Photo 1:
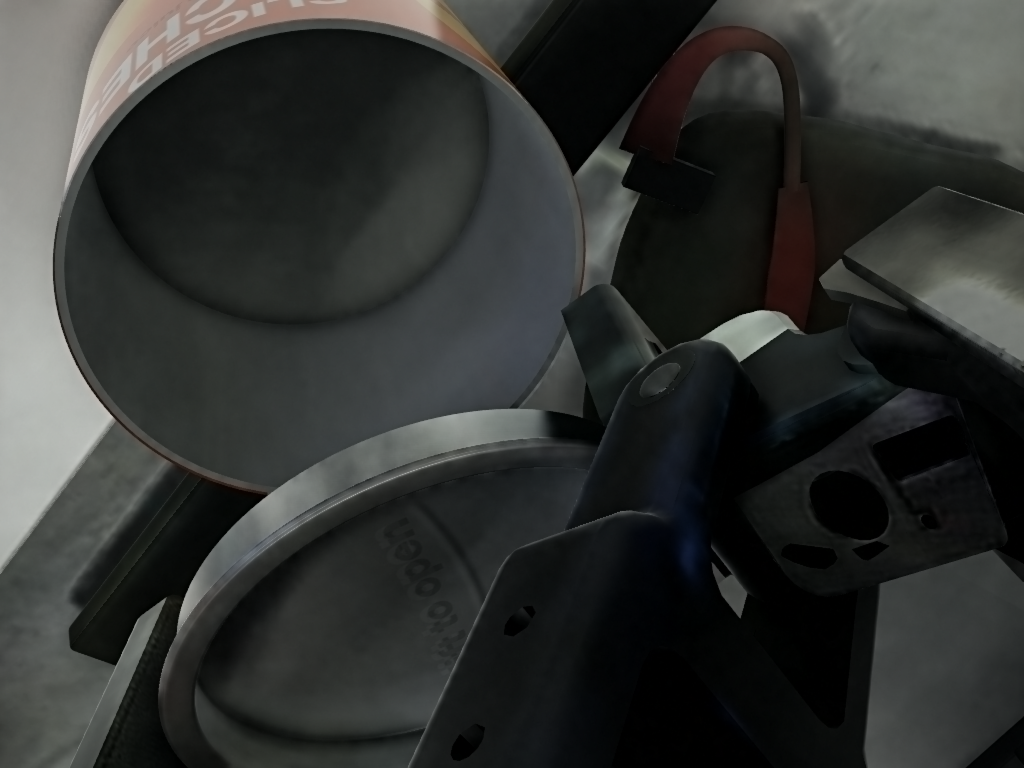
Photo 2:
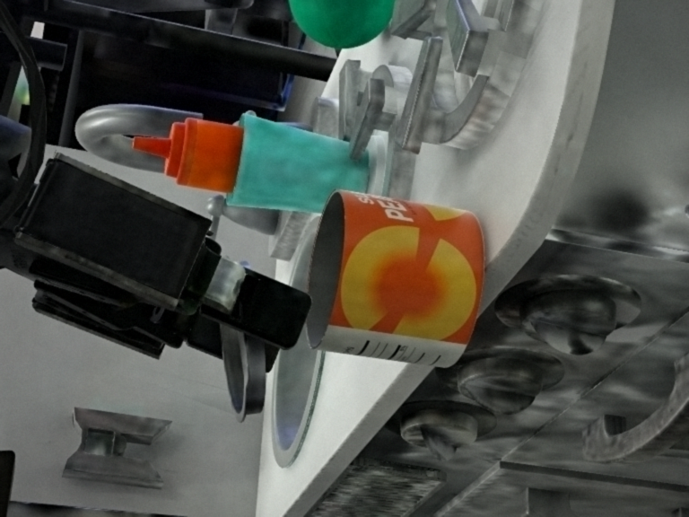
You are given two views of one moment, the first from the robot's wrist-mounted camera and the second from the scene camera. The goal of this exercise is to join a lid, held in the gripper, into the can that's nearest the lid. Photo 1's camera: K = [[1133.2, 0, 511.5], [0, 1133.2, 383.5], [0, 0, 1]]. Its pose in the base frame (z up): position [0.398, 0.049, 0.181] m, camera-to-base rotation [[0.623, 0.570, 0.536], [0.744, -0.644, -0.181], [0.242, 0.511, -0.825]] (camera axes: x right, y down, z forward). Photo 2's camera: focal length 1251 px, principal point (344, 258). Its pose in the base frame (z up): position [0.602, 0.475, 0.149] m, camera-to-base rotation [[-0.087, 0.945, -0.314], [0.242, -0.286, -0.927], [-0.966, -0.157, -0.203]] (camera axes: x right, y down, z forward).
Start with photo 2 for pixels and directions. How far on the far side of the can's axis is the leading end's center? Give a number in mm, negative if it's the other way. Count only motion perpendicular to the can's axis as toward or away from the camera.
6.0

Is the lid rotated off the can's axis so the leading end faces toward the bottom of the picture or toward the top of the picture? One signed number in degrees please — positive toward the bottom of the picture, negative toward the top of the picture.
-14

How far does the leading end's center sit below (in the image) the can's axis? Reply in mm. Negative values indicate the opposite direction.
30.7

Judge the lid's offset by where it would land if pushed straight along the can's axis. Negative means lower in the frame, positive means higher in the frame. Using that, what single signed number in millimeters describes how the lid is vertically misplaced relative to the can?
-30.7 mm

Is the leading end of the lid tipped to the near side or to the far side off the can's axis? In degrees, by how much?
1° to the far side
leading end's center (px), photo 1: (435, 593)
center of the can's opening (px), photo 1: (334, 283)
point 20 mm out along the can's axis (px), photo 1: (355, 365)
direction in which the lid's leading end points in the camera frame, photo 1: [-0.34, -0.66, 0.67]
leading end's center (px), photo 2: (251, 336)
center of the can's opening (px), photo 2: (325, 269)
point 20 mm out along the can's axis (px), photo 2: (275, 261)
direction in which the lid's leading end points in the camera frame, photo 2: [0.97, -0.08, 0.23]
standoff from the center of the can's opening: 24.0 mm
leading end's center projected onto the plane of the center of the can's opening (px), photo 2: (310, 345)
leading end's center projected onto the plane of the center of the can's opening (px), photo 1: (402, 477)
